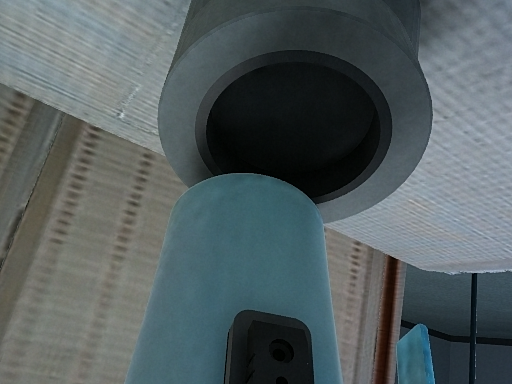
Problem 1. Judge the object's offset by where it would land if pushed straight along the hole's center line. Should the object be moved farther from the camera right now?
No

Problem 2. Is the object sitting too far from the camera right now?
Yes

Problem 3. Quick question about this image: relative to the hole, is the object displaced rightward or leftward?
It's displaced leftward.

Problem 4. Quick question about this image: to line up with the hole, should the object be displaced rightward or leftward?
It should be displaced rightward.
